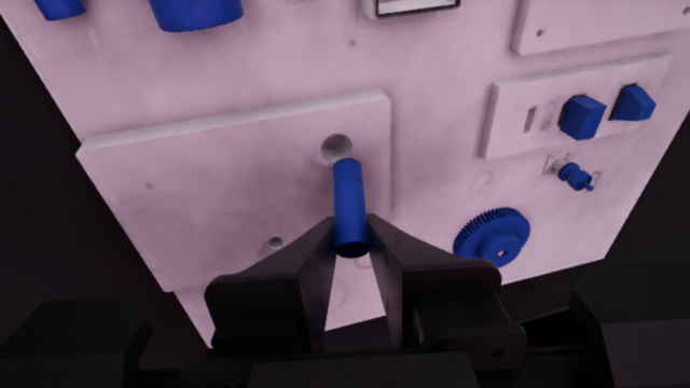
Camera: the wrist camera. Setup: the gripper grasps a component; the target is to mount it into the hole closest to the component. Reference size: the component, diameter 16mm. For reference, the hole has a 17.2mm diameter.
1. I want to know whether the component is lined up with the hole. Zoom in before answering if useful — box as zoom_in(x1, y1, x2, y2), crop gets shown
zoom_in(250, 90, 420, 260)
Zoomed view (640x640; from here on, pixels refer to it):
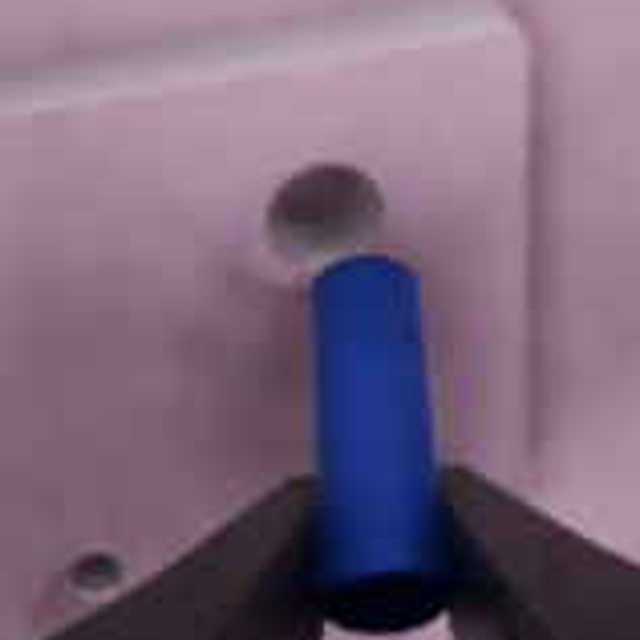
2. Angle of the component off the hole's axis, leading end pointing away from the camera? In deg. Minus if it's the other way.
-11
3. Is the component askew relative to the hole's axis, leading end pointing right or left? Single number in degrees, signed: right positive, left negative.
+15
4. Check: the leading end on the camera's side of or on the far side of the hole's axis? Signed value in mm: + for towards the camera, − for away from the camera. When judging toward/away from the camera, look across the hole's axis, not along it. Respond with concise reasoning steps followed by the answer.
Leading end at (365, 291), hole at (325, 219)
Gap along the axis ≈ 7.1 mm
Pushed straight in, it lands at (353, 265)
Its miss has a component of 53.9 px away from the camera
Scale that way ≈ 5.81 px/mm
Offset = 53.9 / 5.81 = 9.3 mm
So: -9.3
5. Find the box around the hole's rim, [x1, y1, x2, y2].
[265, 164, 383, 271]
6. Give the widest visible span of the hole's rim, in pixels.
121 px
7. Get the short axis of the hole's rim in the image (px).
103 px
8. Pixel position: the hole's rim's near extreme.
(303, 170)
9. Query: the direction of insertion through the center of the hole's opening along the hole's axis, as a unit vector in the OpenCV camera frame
[-0.23, -0.60, 0.77]
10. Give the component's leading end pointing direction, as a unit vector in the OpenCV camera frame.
[-0.04, -0.80, 0.61]
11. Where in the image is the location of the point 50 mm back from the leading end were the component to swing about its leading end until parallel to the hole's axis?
(468, 528)
